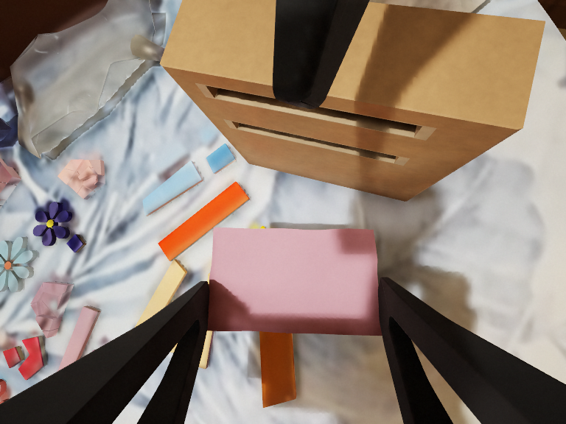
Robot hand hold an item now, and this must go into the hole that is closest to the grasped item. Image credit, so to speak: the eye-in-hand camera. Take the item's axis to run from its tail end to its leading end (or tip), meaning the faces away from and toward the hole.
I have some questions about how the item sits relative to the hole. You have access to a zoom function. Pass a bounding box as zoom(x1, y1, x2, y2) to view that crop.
zoom(180, 50, 490, 360)
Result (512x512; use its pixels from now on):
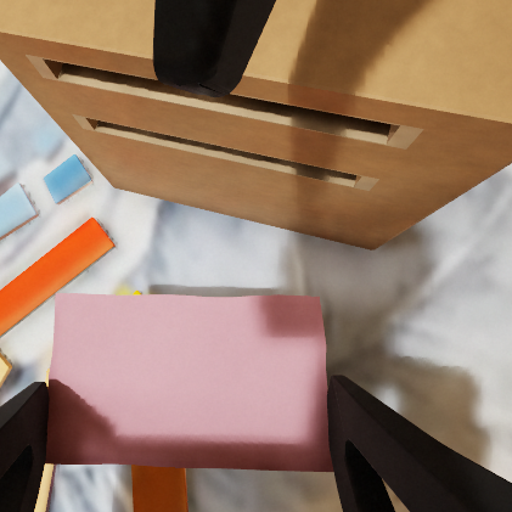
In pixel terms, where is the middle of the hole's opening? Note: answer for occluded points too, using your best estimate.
(216, 151)
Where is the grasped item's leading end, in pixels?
(185, 294)
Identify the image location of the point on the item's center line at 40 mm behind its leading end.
(185, 456)
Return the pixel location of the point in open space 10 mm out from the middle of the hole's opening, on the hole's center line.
(206, 186)
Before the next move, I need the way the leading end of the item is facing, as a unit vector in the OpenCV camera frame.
[0.01, -0.98, 0.18]
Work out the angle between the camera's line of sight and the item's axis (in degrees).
83°
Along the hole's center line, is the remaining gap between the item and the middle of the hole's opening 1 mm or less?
No
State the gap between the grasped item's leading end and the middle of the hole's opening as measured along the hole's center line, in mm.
39.5 mm
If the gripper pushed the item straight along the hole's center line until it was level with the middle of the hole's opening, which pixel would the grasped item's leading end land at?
(226, 153)
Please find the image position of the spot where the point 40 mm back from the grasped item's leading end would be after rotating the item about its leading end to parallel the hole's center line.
(142, 445)
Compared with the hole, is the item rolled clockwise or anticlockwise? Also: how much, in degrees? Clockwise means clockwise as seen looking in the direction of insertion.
Clockwise, 6°
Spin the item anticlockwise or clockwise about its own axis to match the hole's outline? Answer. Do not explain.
Anticlockwise
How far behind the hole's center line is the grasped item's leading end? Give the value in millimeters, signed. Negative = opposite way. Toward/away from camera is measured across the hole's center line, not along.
-0.2
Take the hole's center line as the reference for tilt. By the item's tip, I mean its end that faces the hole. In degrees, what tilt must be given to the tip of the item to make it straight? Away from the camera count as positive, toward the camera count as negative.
-5°
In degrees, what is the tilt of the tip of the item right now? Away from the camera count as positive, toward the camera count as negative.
+5°
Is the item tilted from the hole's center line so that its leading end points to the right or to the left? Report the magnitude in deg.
Left, 16°
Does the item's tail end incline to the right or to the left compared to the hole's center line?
Right
